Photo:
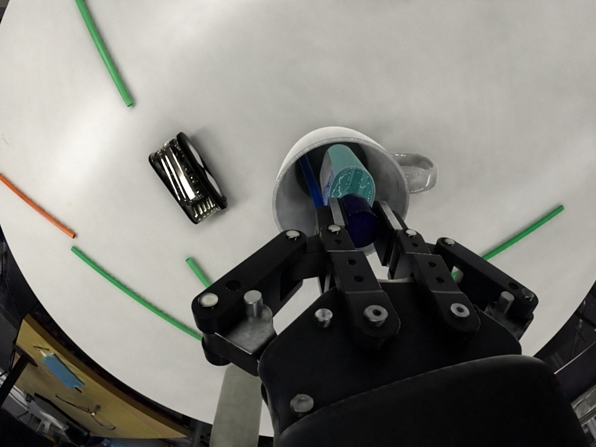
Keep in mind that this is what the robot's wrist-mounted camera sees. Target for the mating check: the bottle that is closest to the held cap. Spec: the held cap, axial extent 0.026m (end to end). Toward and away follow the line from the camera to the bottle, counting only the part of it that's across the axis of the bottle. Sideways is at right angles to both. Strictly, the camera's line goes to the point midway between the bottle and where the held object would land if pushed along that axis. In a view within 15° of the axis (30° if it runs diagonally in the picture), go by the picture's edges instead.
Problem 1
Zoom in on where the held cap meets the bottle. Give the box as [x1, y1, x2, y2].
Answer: [300, 150, 400, 250]
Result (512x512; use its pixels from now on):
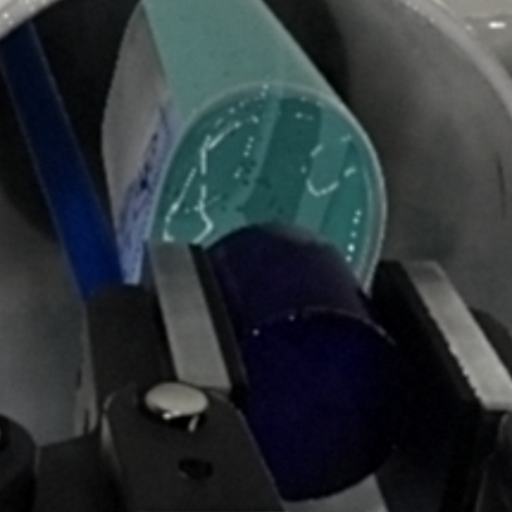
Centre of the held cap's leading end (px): (267, 307)
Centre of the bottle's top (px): (266, 292)
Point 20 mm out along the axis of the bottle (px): (291, 362)
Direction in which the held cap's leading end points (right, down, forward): [0.01, -0.46, 0.89]
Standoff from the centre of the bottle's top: 12.5 mm
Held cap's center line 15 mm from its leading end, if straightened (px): (287, 363)
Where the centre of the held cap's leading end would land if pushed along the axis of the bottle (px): (252, 266)
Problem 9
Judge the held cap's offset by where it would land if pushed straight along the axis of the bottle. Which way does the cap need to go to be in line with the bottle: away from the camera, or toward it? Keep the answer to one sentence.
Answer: It needs to go away from the camera.
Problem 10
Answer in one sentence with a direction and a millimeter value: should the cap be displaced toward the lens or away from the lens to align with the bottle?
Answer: It should be displaced 4.1 mm away from the lens.
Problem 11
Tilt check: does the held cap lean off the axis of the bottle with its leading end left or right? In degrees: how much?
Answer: 1° left
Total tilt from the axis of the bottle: 1°
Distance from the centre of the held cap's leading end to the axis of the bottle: 4.2 mm
